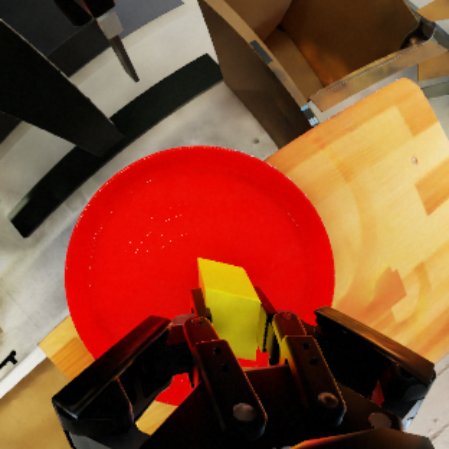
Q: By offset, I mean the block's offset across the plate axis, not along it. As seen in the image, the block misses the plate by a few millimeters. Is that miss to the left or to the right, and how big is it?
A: To the right, 12.5 mm

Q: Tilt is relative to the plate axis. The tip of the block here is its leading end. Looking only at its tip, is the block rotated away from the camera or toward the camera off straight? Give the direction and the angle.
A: Toward the camera, 14°

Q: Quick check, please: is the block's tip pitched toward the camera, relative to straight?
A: Yes

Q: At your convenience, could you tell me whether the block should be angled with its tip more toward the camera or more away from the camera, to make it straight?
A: Away
